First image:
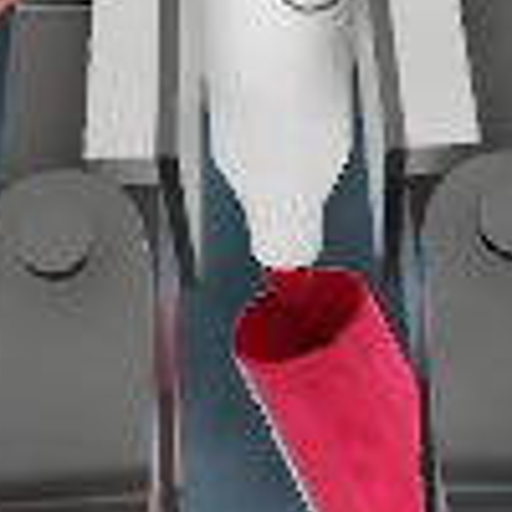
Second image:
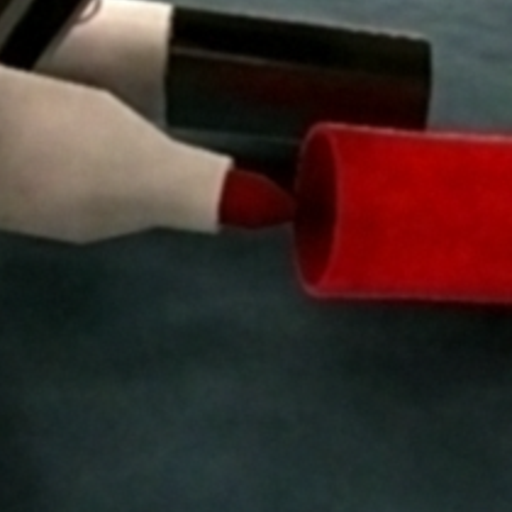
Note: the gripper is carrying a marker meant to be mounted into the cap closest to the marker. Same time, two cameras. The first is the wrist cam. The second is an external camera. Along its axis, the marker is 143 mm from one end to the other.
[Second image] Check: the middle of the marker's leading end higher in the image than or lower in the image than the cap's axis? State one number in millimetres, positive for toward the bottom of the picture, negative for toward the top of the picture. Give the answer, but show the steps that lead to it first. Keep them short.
Leading end at (295, 211), cap at (314, 209)
Gap along the axis ≈ 1.7 mm
Pushed straight in, it lands at (314, 212)
Its miss has a component of 3.1 px toward the bottom of the picture
Scale that way ≈ 11.74 px/mm
Offset = 3.1 / 11.74 = 0.3 mm
Answer: 0.3
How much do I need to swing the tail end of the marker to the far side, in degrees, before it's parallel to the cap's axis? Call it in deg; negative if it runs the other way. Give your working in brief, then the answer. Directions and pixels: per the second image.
If it were straight, the marker would be seen about 75° from end-on
It's seen about 94° from end-on
Its tail end leans 94 - 75 = 19° to the far side, so its leading end points to the near side
Answer: -19
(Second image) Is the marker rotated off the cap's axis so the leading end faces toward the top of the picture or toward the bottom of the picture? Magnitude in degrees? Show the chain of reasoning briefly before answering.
Leading end at (295, 211)
20 mm back along its center line: (57, 160)
If it were straight, that would be at (40, 197)
The difference has a component of 39.3 px toward the top of the picture
At about 12.59 px/mm, that's 39.3 / 12.59 = 3.1 mm
Its tail end leans asin(3.1 / 20) = 9° that way, so its leading end points toward the bottom of the picture
Answer: Down, 9 degrees
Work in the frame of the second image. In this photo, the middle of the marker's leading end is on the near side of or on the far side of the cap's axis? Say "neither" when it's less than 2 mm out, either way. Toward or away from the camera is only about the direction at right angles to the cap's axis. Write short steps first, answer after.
The second image: leading end at (295, 211), cap at (314, 209)
The first image: leading end at (289, 302), cap at (297, 316)
Let g be the gap along the axis, d the offset away from the second image's camera, and s the offset downward in the second image
s ≈ 0.3 mm
In the second image it looks 1.6 mm out along the axis: 0.96 g + 0.27 d = 1.6
In the first image it looks -0.1 mm across the axis (right is positive): 0.98 d - 0.19 s = -0.1
Solving: g = 1.7 mm, d = 0.0 mm
Answer: neither
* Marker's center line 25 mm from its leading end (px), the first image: (277, 72)
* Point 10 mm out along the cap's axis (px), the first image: (256, 234)
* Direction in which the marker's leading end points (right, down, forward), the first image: [0.06, 0.92, 0.38]
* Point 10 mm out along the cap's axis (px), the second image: (195, 202)
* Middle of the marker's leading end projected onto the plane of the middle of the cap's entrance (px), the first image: (295, 315)
